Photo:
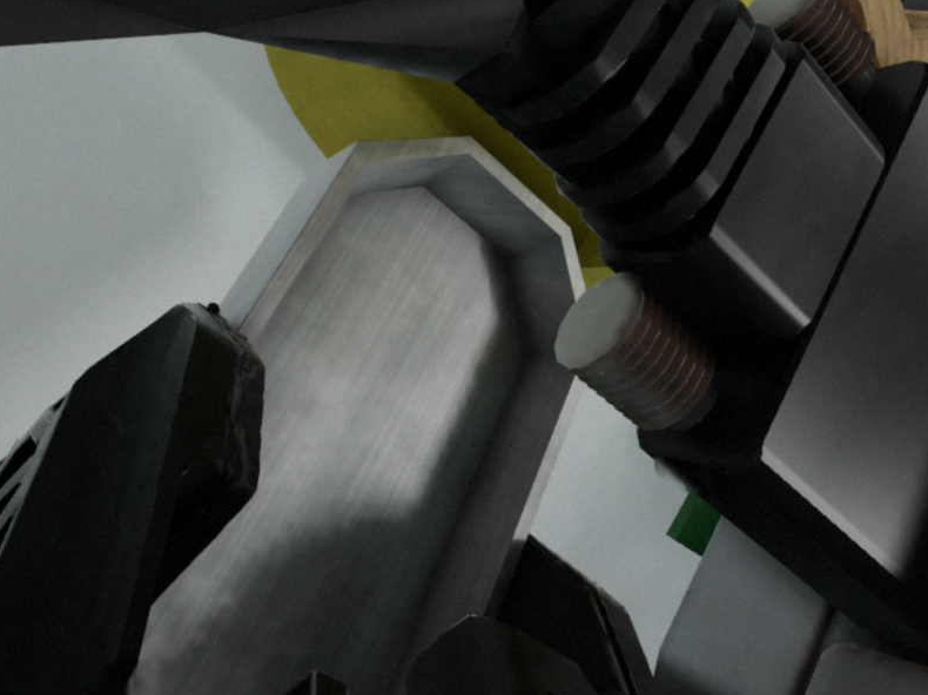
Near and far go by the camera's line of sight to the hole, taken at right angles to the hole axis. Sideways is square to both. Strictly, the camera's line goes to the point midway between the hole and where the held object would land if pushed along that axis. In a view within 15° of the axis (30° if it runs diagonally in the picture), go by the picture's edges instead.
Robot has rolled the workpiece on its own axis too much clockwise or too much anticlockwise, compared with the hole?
anticlockwise
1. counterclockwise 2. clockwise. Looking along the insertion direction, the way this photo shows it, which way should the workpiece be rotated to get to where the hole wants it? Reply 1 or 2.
2
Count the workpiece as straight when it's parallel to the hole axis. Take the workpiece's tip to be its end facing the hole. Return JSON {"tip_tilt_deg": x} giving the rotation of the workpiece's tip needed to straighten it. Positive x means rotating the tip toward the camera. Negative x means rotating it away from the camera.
{"tip_tilt_deg": 6}
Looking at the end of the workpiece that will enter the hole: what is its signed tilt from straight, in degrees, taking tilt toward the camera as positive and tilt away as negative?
-6°
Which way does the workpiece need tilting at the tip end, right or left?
Right
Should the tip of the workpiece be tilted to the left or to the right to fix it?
The tip should be tilted to the right.
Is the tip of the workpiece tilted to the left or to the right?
The tip is tilted to the left.
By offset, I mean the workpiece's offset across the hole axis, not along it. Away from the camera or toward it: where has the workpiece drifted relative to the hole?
Away from it
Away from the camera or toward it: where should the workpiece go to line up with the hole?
Toward it
